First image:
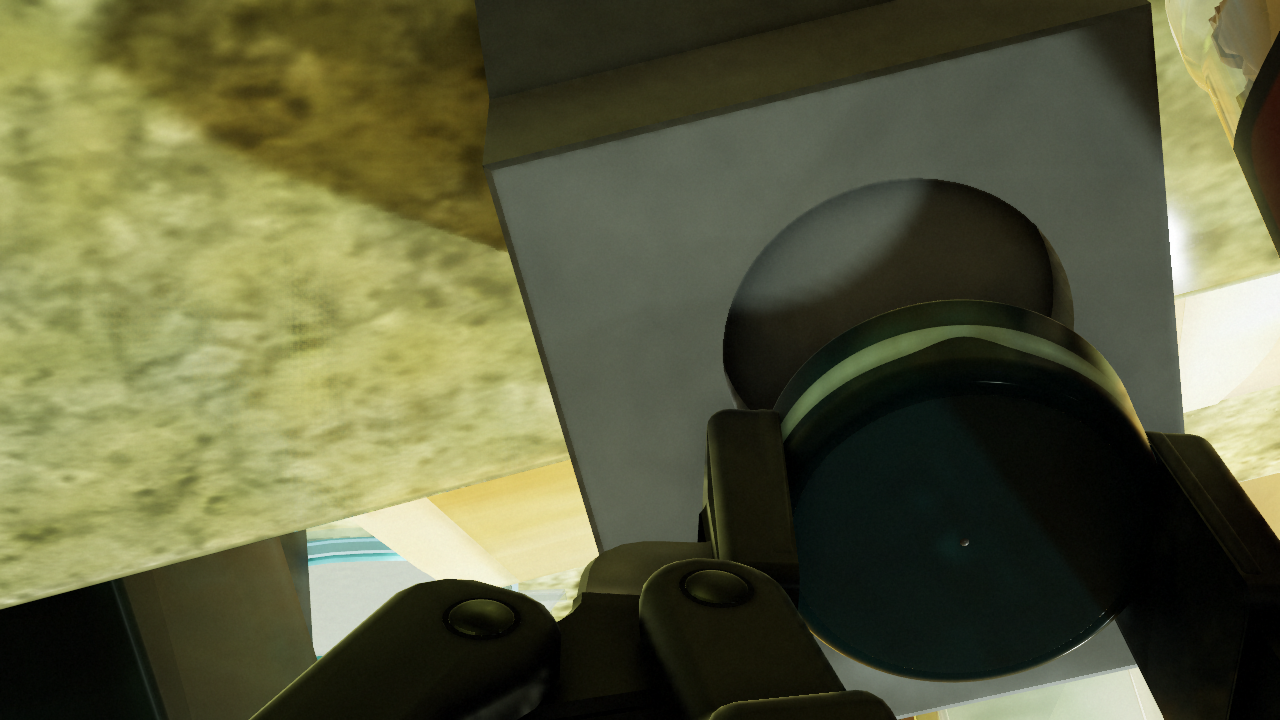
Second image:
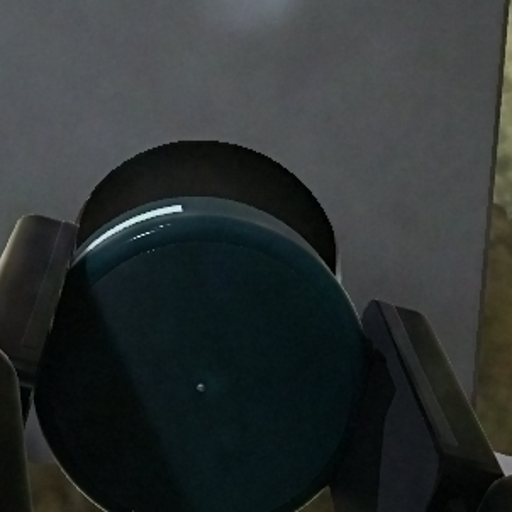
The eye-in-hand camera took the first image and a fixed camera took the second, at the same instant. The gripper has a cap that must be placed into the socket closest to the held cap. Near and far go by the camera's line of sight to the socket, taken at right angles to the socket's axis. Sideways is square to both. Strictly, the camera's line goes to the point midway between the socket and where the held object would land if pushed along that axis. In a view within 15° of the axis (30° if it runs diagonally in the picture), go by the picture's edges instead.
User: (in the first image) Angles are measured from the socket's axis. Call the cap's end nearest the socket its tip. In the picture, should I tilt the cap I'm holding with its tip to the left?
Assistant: Yes
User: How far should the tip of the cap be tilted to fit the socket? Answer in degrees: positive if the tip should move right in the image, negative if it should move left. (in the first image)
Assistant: -7°
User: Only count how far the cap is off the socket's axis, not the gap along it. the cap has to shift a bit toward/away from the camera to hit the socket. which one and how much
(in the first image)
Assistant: away, 1 mm
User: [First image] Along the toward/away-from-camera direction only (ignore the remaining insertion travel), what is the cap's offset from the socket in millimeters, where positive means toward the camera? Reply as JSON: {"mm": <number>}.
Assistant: {"mm": 1}
